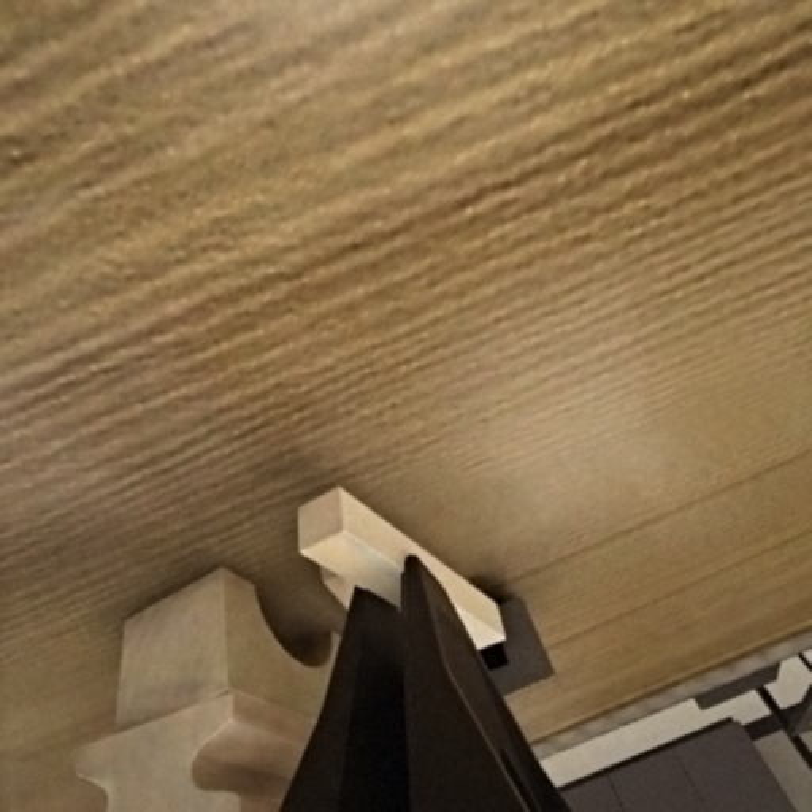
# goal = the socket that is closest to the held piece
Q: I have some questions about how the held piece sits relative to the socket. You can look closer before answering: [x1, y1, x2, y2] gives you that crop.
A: [430, 550, 590, 710]
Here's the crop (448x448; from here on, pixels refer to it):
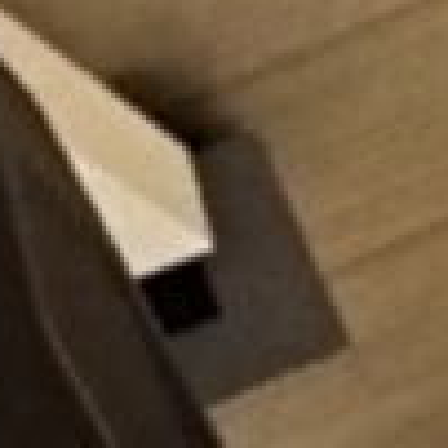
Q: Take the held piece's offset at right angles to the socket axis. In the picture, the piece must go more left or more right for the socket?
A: More left
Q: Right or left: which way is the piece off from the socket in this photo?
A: It's off to the right.
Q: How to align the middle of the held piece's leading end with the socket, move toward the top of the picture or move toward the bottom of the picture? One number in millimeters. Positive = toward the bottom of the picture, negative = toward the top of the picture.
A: 5.3
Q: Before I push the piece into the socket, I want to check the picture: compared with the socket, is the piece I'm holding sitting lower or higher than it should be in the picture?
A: higher
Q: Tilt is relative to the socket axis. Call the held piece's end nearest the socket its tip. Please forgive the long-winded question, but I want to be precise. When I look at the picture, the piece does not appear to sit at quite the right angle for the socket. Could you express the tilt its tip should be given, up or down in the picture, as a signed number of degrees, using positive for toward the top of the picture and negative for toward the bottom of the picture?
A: +12°
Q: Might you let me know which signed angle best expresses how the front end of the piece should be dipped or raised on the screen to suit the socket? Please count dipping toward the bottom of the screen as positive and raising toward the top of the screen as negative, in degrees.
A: -12°
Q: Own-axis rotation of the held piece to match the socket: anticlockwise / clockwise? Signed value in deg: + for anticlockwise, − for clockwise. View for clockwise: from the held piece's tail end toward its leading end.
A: 5
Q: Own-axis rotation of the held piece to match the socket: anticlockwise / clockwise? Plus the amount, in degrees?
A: anticlockwise, 5 degrees
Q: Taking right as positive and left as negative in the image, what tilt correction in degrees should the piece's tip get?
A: -21°
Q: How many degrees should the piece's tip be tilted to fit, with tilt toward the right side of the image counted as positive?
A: -21°
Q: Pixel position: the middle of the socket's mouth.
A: (149, 281)
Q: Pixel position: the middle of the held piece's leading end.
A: (153, 215)
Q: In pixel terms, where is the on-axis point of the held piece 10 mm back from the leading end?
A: (104, 183)
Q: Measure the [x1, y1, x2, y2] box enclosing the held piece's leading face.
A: [94, 146, 215, 286]
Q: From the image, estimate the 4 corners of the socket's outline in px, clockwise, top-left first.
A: (79, 248), (178, 207), (222, 315), (120, 357)
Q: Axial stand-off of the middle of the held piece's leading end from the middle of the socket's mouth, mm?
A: Can't tell exactly when looking along the axis: probably 2 to 20 mm. A look from the side would settle it.
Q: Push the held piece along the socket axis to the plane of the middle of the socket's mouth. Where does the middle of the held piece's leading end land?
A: (161, 222)
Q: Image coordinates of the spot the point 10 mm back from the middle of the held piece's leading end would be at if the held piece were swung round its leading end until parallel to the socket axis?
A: (145, 208)
